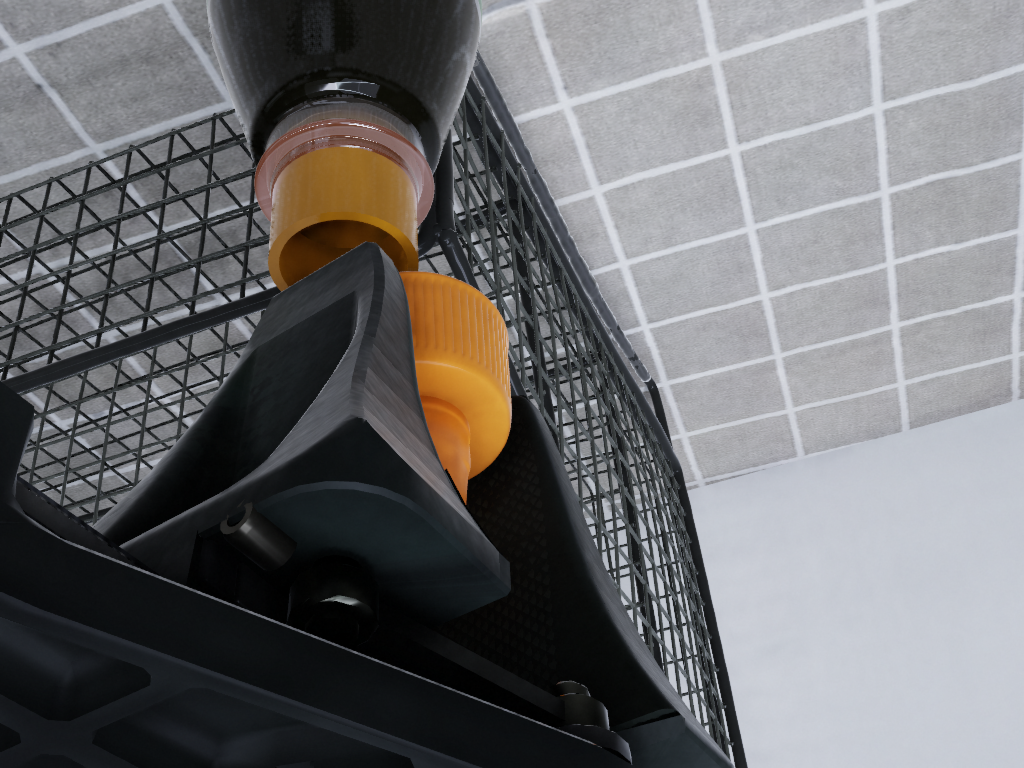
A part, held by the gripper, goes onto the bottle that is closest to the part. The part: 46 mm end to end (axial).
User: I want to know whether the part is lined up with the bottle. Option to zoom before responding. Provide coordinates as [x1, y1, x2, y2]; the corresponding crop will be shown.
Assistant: [100, 110, 540, 550]
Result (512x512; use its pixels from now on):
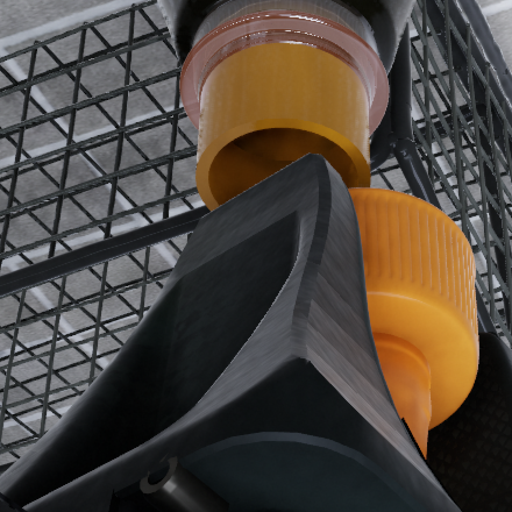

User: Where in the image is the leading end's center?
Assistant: (363, 275)

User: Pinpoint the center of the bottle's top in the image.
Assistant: (284, 181)

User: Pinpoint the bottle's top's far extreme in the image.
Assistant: (287, 239)

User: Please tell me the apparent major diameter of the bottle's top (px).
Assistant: 176 px

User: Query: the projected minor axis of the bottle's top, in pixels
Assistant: 120 px

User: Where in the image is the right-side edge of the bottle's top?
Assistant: (371, 181)

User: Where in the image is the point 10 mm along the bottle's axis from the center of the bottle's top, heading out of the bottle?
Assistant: (283, 233)

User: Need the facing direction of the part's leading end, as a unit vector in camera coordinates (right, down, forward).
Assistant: [-0.10, -0.68, 0.73]

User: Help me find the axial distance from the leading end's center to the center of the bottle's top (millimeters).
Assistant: 14.5 mm

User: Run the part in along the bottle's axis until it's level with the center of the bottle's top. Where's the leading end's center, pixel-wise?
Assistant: (360, 199)

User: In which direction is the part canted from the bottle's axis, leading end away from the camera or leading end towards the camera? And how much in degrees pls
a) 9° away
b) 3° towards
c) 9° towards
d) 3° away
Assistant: a

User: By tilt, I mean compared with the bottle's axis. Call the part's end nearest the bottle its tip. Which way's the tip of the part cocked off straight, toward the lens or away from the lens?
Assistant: Away

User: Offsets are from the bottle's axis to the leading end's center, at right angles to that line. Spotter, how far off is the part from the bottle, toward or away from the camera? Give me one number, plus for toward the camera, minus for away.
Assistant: -3.9 mm

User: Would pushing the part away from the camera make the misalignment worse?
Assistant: Yes
